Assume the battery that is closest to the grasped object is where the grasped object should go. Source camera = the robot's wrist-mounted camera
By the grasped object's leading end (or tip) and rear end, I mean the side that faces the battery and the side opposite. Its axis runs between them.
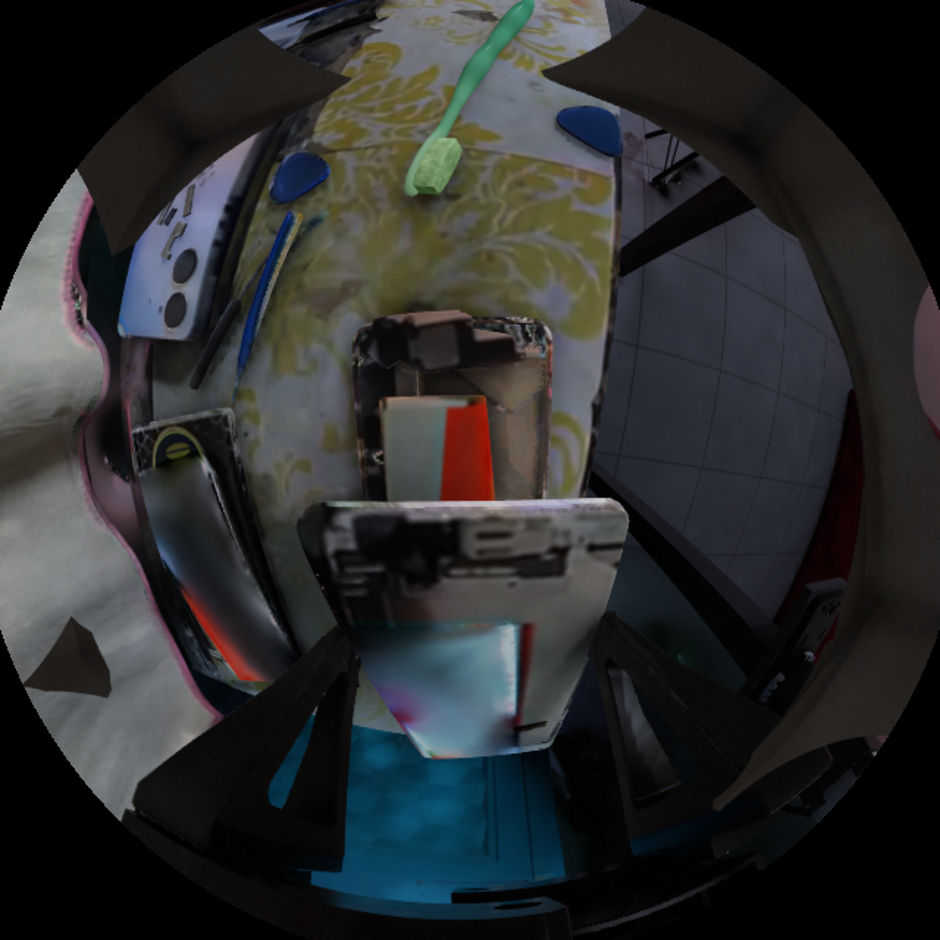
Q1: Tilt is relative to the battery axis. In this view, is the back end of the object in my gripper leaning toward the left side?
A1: No

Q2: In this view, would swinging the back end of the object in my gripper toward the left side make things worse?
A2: No

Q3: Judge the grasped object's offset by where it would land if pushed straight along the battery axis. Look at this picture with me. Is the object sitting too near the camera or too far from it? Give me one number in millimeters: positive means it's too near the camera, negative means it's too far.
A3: -33.2 mm

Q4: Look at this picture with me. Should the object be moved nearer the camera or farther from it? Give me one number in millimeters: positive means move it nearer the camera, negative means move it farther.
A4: +33.2 mm

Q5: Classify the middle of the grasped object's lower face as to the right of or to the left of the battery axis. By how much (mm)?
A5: right, 12.2 mm

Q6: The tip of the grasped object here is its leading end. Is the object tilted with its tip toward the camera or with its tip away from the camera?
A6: It's tilted 8° with its tip toward the camera.

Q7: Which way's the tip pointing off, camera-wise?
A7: Toward the camera.
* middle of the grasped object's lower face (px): [473, 686]
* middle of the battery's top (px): [449, 552]
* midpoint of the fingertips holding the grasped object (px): [474, 638]
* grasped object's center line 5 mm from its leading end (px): [474, 697]
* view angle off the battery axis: 31 degrees
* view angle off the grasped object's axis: 61 degrees
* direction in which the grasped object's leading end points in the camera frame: [-0.05, -0.42, 0.91]
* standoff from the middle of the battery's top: 42.8 mm
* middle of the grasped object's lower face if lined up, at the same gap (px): [440, 621]
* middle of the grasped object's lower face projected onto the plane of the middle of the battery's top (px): [474, 614]
